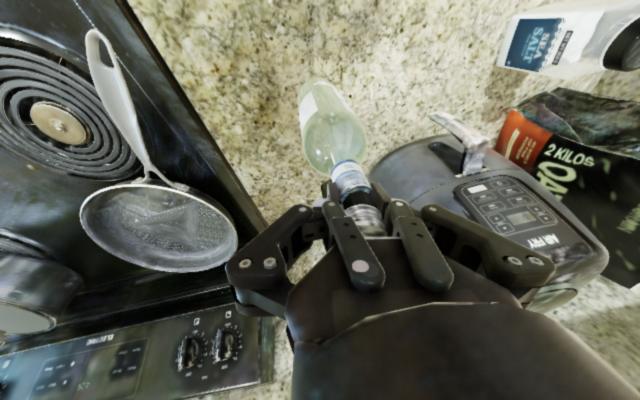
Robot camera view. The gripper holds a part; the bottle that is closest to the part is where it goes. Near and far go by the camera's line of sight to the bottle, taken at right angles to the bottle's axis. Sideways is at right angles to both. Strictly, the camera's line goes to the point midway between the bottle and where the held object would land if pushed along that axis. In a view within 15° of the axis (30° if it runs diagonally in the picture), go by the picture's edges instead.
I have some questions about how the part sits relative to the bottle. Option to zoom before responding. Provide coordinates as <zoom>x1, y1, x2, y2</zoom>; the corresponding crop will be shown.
<zoom>310, 170, 410, 270</zoom>
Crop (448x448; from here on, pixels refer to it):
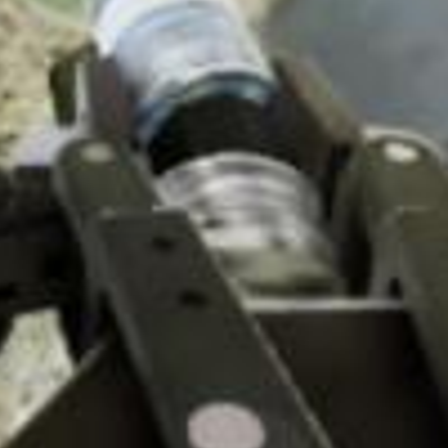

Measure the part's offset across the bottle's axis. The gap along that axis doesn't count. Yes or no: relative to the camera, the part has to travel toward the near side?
No

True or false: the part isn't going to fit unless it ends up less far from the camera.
False

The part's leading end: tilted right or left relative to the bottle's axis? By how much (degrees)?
Right, 6°

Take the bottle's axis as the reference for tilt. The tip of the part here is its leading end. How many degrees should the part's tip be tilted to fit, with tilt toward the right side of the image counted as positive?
-6°

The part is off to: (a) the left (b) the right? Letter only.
a

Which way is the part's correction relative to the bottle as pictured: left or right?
Right
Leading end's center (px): [222, 220]
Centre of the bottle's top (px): [235, 203]
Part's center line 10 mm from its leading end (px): [233, 270]
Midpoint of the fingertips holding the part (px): [188, 99]
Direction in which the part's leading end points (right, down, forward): [-0.01, -0.66, 0.75]
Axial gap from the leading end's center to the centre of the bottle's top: 6.5 mm
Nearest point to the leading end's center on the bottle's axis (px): [247, 232]
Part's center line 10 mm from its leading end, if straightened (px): [240, 269]
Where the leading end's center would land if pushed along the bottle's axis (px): [211, 191]
